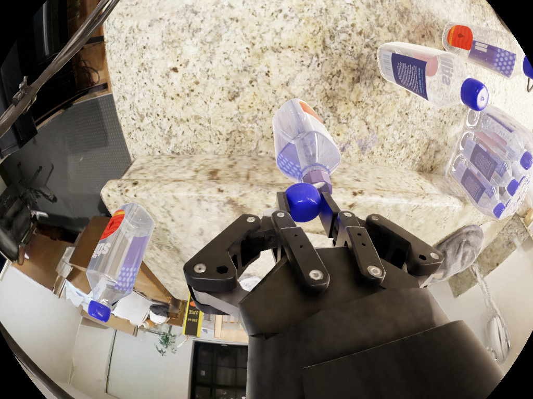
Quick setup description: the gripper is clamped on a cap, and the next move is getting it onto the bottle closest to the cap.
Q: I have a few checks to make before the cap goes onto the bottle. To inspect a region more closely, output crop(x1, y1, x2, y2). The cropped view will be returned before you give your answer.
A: crop(210, 130, 340, 260)
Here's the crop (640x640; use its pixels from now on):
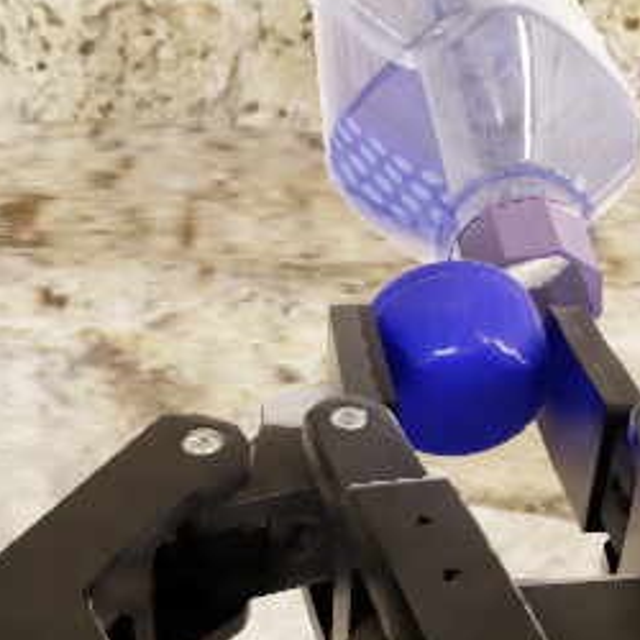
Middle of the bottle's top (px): (537, 305)
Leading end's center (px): (447, 323)
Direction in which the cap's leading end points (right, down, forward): [-0.01, -0.69, 0.72]
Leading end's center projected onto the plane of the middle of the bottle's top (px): (443, 304)
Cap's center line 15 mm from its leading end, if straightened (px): (459, 384)
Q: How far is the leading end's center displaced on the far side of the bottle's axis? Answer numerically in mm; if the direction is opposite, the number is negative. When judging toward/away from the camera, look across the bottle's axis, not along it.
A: -5.8
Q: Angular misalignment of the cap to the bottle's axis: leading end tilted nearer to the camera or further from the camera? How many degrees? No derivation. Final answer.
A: 0.1° nearer
